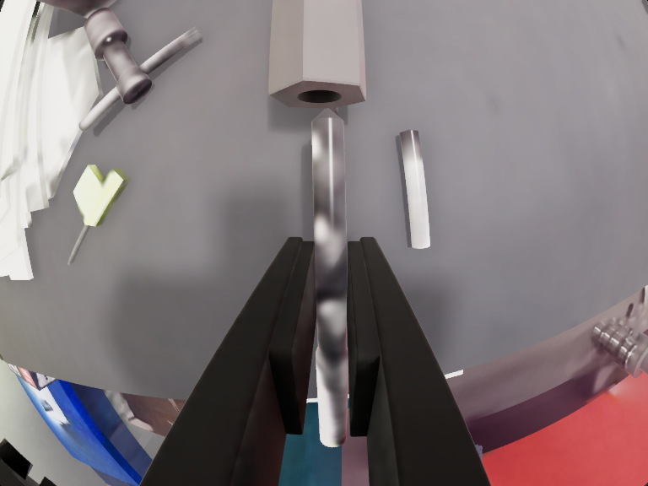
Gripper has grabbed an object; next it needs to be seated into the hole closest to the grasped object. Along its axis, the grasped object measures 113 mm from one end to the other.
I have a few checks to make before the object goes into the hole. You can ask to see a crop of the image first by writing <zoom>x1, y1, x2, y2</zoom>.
<zoom>220, 20, 430, 230</zoom>
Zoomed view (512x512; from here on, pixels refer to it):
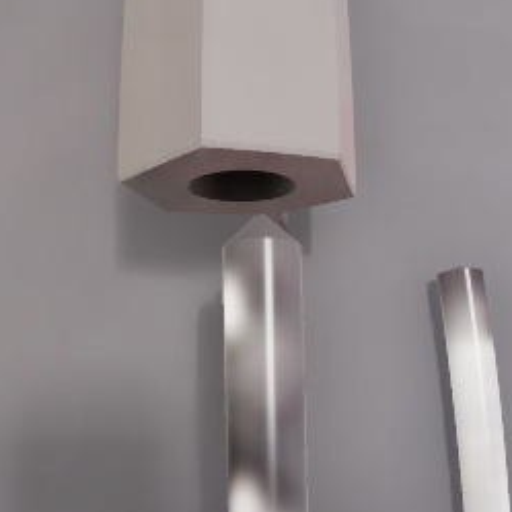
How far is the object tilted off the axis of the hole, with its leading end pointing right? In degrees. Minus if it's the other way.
-0.9
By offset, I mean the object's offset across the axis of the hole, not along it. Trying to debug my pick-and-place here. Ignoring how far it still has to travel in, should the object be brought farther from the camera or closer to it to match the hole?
Farther
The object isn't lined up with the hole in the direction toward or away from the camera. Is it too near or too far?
Too near
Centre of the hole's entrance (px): [241, 186]
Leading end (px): [260, 215]
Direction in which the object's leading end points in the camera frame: [-0.02, -0.98, -0.21]
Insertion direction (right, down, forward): [-0.01, -0.98, -0.21]
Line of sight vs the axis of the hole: 72.1°
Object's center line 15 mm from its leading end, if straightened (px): [262, 356]
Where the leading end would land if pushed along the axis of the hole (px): [260, 182]
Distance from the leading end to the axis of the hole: 2.5 mm
